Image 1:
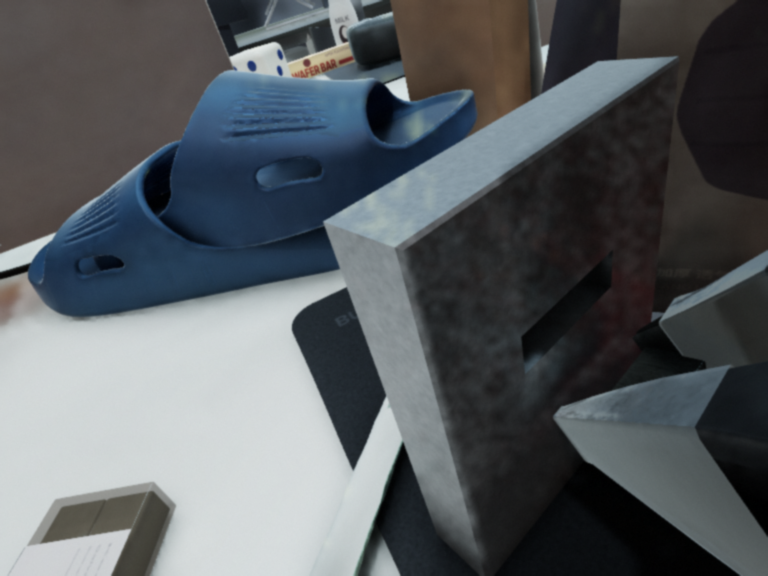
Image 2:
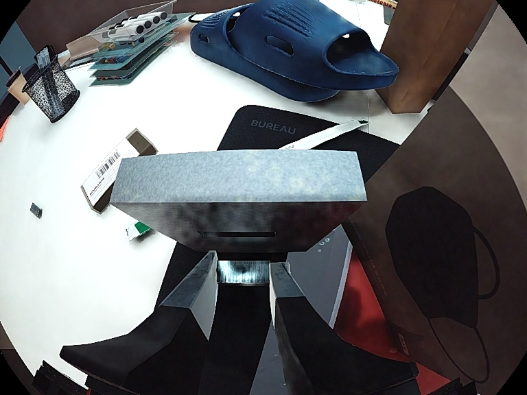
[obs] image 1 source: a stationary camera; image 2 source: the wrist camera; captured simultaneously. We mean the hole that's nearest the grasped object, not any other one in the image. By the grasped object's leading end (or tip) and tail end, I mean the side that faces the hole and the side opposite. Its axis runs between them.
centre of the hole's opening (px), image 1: x=571, y=309
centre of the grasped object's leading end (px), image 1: x=615, y=396
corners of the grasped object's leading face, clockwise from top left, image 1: x=644, y=346, x=648, y=366, x=583, y=452, x=576, y=432
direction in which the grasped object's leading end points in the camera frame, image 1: [-0.57, -0.11, 0.81]
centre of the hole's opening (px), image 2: x=236, y=234
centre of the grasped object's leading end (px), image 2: x=242, y=261
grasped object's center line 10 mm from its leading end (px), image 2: x=241, y=279
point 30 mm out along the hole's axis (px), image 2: x=235, y=302
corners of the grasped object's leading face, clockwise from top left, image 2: x=213, y=259, x=270, y=259, x=270, y=263, x=216, y=263
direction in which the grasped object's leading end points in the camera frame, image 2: [-0.01, -0.81, 0.58]
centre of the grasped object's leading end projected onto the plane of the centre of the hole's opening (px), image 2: x=242, y=243
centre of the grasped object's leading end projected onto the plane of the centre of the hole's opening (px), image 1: x=572, y=376
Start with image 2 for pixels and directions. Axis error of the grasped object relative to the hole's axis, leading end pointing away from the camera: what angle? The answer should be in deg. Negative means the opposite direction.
12.8
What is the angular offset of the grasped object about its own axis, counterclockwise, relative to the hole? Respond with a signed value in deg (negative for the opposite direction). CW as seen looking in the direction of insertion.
1.1
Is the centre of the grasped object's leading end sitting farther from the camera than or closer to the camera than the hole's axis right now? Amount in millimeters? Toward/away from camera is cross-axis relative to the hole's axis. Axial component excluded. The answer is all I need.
21 mm farther
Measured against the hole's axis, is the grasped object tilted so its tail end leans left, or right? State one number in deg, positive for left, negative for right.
1.2
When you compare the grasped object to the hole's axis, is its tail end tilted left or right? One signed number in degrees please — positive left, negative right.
1.2
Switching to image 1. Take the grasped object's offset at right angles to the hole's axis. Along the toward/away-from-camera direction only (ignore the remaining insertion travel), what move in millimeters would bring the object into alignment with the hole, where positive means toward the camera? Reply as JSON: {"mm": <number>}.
{"mm": 16}
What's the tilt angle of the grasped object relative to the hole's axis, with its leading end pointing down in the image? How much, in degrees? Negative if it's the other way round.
8.8
